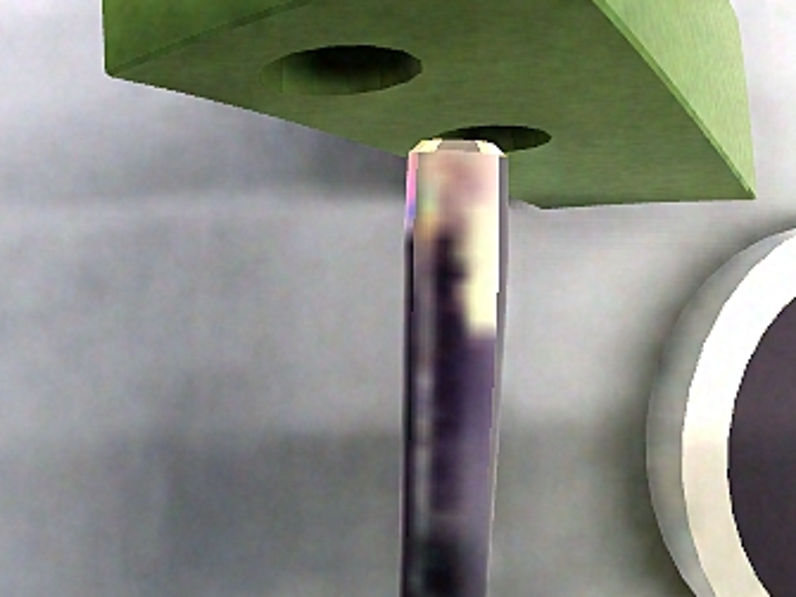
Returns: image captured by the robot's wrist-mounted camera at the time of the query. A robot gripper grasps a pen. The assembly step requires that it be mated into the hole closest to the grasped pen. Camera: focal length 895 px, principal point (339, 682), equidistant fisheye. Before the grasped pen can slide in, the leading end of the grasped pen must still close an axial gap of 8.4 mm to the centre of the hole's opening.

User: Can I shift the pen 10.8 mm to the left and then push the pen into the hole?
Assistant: No. Tilt the pen's tail end 5 degrees to the right and 8 degrees nearer to the camera, pivoting on its leading end. Then make that move, and push it straight in.
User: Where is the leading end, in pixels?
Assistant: (458, 143)
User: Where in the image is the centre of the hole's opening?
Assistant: (339, 72)
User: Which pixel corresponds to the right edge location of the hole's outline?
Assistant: (423, 67)
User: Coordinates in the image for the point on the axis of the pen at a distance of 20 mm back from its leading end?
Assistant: (453, 341)
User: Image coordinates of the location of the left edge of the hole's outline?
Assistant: (256, 81)
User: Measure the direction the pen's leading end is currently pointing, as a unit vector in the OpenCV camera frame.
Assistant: [0.00, -0.88, -0.47]
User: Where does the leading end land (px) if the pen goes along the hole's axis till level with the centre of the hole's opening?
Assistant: (451, 65)
